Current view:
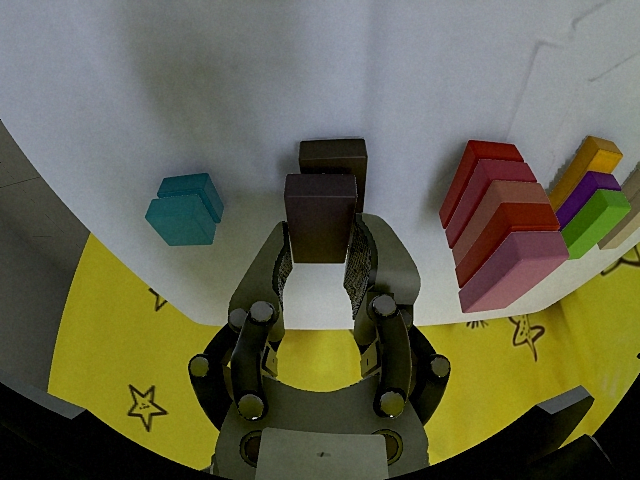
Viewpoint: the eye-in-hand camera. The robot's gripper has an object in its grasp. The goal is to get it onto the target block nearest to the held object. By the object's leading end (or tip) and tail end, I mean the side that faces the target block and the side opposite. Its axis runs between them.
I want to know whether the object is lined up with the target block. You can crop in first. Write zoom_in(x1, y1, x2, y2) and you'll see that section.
zoom_in(220, 100, 410, 290)
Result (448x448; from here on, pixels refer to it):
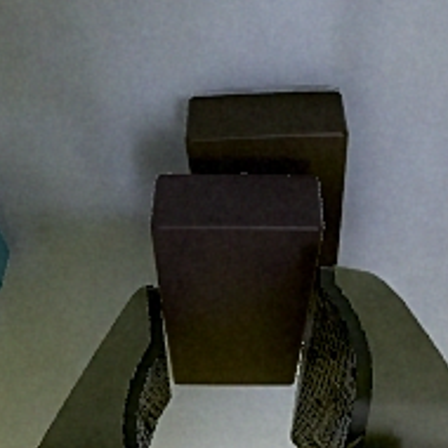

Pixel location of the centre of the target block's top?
[270, 241]

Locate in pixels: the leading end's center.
[235, 270]

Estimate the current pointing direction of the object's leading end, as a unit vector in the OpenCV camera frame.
[0.00, -0.86, 0.51]

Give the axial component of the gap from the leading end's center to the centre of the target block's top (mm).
4.1

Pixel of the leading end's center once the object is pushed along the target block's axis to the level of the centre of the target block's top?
[235, 255]

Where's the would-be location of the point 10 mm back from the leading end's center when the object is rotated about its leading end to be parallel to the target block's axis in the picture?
[235, 309]

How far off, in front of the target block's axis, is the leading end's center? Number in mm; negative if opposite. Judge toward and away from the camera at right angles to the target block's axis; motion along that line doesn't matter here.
-4.4

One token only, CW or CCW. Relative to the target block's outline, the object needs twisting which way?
CCW

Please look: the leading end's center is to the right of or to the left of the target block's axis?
Left

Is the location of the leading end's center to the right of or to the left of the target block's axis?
Left
